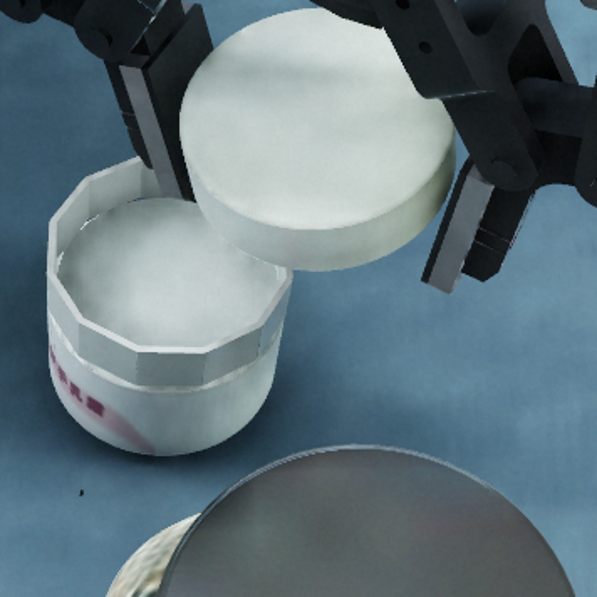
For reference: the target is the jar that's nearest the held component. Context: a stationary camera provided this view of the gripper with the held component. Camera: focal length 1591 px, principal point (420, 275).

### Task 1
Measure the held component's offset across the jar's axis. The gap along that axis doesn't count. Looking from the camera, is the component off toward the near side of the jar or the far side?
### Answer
Far side
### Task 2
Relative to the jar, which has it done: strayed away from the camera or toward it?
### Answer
away
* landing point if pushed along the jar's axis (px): (309, 235)
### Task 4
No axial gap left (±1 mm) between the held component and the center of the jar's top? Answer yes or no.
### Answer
no
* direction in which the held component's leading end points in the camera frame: [0.02, 0.53, 0.85]
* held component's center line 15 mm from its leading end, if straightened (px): (332, 111)
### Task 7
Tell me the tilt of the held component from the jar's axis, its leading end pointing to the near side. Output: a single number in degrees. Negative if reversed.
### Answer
-4
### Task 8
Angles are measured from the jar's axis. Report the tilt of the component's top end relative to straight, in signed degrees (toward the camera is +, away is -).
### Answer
+4°
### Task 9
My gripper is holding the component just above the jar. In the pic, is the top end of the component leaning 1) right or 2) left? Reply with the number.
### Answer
2
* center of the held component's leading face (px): (323, 159)
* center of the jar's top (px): (171, 250)
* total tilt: 12°
